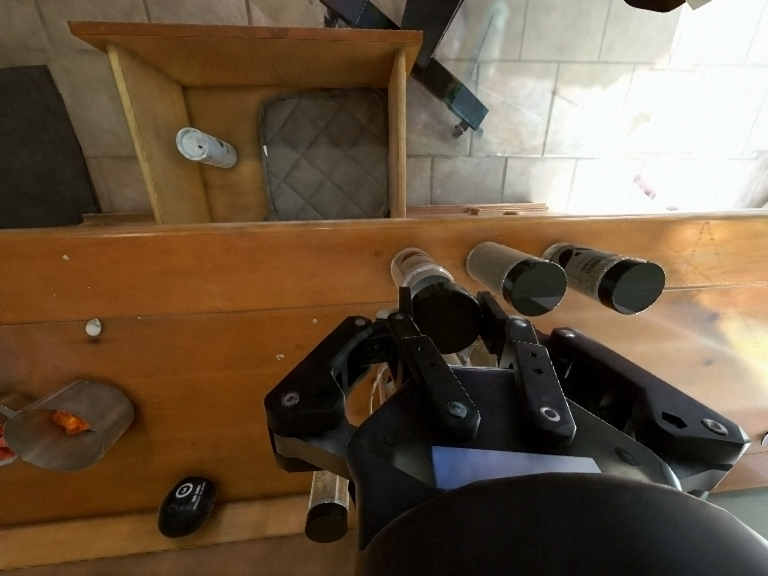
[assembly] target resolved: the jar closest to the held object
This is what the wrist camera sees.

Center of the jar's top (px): (433, 299)
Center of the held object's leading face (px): (442, 314)
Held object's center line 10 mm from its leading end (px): (444, 322)
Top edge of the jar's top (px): (435, 273)
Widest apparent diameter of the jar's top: 55 px
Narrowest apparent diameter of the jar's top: 49 px
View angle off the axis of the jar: 27.6°
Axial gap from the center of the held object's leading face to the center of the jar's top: 27 mm
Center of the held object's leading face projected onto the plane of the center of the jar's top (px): (430, 297)
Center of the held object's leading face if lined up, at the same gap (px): (445, 316)

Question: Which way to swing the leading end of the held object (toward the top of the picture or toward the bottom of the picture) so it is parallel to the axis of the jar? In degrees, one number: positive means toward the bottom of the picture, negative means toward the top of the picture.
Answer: 3.9

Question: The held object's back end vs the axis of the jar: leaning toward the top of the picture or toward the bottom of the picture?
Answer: Down
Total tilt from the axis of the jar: 9.2°
